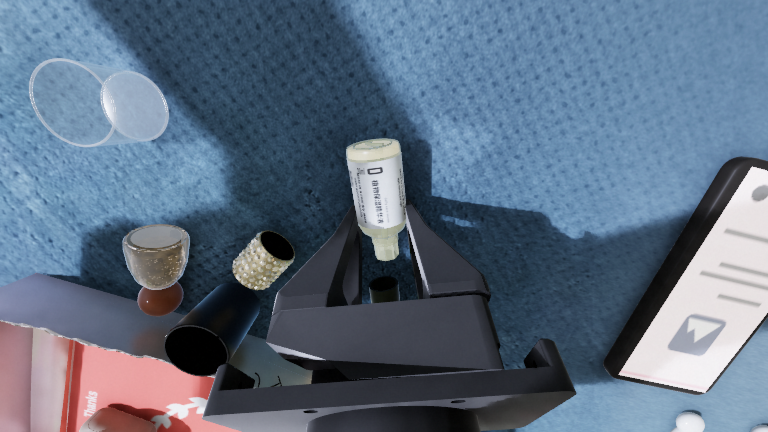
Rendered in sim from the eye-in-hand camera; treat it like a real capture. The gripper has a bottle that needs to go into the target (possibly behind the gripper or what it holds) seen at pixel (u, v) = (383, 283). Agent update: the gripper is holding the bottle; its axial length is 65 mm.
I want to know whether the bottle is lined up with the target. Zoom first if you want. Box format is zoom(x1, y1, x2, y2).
zoom(320, 160, 470, 310)
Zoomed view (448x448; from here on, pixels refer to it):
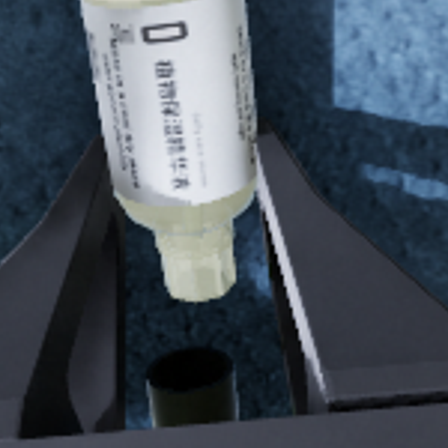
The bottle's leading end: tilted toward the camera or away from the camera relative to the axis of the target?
Away
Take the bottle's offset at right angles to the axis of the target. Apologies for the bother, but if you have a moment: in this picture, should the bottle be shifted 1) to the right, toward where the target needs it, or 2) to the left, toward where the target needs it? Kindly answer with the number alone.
2
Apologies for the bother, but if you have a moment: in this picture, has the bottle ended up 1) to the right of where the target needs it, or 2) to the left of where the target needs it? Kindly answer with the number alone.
1
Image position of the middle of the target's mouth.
(189, 369)
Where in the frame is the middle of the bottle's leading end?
(200, 282)
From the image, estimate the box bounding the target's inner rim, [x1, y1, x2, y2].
[151, 350, 226, 390]
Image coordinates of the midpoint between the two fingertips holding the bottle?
(185, 149)
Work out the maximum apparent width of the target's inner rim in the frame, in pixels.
76 px
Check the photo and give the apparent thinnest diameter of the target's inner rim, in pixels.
39 px
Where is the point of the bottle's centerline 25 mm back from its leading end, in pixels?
(185, 167)
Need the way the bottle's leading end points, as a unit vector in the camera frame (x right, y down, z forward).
[0.12, 0.90, 0.42]
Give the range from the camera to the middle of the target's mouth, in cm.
18.4 cm
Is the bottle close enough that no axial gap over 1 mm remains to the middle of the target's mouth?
No
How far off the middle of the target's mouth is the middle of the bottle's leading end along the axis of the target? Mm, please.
19.8 mm
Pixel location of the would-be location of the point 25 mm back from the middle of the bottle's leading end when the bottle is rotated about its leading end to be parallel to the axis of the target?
(185, 161)
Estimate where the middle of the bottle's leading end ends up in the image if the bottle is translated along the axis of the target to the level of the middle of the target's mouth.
(211, 370)
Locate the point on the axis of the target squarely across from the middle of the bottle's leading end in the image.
(177, 281)
